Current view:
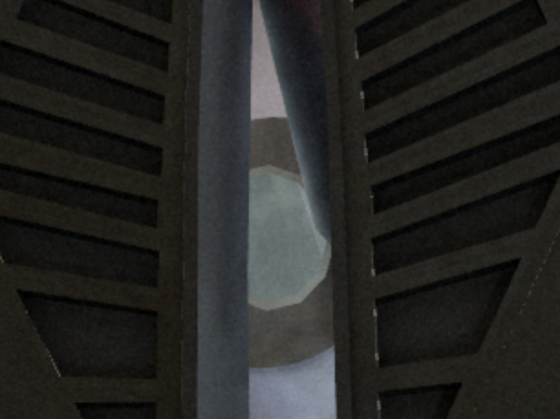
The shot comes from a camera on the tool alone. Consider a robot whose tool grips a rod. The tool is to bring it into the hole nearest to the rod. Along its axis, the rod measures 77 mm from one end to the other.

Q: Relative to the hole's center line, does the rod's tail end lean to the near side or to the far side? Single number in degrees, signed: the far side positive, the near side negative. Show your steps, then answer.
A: Leading end at (352, 215)
30 mm back along its center line: (320, 68)
If it were straight, that would be at (317, 91)
The difference has a component of 20.9 px to the far side
At about 8.12 px/mm, that's 20.9 / 8.12 = 2.6 mm
Its tail end leans asin(2.6 / 30) = 5° that way, so its leading end points to the near side
=> 5

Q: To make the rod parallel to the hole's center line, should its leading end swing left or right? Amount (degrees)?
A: right, 2°
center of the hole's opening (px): (267, 235)
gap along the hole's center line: 2.2 mm
